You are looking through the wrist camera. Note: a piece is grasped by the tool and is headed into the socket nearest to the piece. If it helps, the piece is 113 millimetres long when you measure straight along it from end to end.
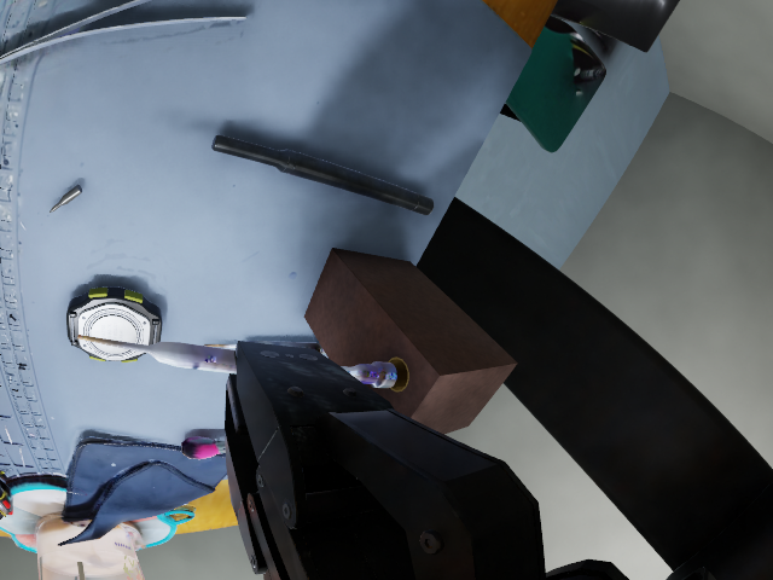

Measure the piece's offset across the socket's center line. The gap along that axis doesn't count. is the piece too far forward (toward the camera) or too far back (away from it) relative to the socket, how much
too far back, 2.0 mm
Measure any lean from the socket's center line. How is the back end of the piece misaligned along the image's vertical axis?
Tilted up
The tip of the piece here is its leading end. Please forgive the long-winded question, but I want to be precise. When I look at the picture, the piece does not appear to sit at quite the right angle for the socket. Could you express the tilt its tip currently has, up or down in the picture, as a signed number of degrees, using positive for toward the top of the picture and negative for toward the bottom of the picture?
-7°
